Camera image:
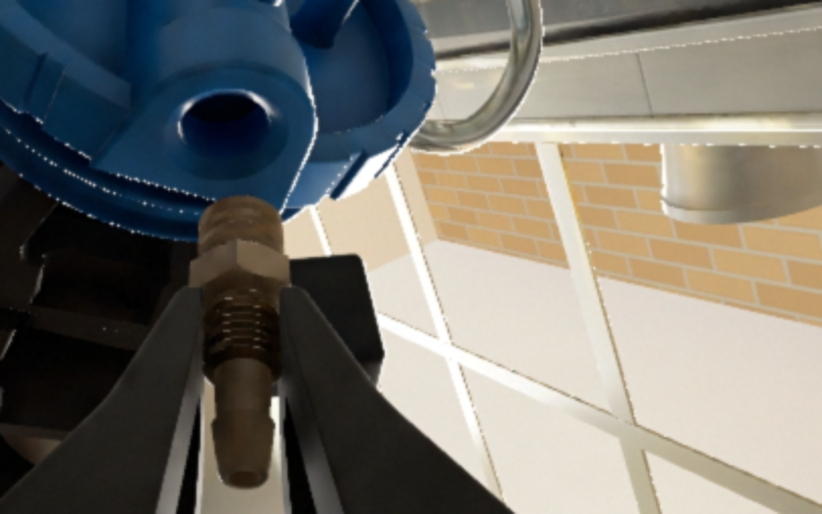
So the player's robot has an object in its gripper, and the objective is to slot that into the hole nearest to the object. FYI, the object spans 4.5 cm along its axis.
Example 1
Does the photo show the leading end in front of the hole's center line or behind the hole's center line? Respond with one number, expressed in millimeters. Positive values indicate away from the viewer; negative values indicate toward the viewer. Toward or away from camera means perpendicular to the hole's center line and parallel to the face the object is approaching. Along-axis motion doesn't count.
13.3
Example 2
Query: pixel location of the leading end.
[240, 223]
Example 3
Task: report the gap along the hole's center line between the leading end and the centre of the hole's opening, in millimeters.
6.3
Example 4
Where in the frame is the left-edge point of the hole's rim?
[168, 142]
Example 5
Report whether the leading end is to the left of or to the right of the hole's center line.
Right
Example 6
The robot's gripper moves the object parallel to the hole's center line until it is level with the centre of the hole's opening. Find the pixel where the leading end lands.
[237, 194]
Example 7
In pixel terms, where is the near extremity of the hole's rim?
[220, 93]
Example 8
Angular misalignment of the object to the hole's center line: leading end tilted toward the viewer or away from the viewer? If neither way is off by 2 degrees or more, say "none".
Away
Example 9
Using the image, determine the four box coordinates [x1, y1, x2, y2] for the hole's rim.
[168, 93, 281, 176]
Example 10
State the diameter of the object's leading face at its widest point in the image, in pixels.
84
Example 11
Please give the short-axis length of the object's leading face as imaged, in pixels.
60
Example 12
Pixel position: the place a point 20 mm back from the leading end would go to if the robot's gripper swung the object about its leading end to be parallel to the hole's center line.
[251, 329]
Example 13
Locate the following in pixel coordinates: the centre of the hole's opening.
[225, 136]
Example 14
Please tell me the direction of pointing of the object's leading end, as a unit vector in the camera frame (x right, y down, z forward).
[0.03, -0.70, 0.71]
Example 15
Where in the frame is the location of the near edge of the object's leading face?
[238, 192]
